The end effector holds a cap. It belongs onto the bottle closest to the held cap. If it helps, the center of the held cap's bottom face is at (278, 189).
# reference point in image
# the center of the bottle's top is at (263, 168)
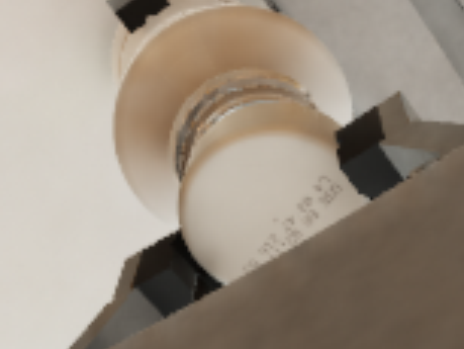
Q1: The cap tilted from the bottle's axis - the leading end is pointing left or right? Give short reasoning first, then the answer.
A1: Leading end at (278, 189)
10 mm back along its center line: (275, 212)
If it were straight, that would be at (289, 205)
The difference has a component of 13.2 px left
At about 5.07 px/mm, that's 13.2 / 5.07 = 2.6 mm
Its rear end leans asin(2.6 / 10) = 15° that way, so its leading end points right
Answer: right
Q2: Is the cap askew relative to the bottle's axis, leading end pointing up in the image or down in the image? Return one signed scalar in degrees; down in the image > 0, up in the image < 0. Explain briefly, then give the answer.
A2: Leading end at (278, 189)
10 mm back along its center line: (275, 212)
If it were straight, that would be at (289, 205)
The difference has a component of 6.5 px down in the image
At about 4.86 px/mm, that's 6.5 / 4.86 = 1.3 mm
Its rear end leans asin(1.3 / 10) = 7° that way, so its leading end points up in the image
Answer: -7
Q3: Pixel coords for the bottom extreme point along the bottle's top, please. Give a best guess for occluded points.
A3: (263, 237)
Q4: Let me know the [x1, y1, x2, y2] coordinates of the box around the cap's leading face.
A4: [185, 101, 372, 270]
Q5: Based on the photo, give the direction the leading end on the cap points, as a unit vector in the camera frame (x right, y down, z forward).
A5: [0.07, -0.29, 0.95]
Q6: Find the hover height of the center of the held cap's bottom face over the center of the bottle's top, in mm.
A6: 17.2 mm
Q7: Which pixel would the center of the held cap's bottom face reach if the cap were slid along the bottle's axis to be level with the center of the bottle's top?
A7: (262, 166)
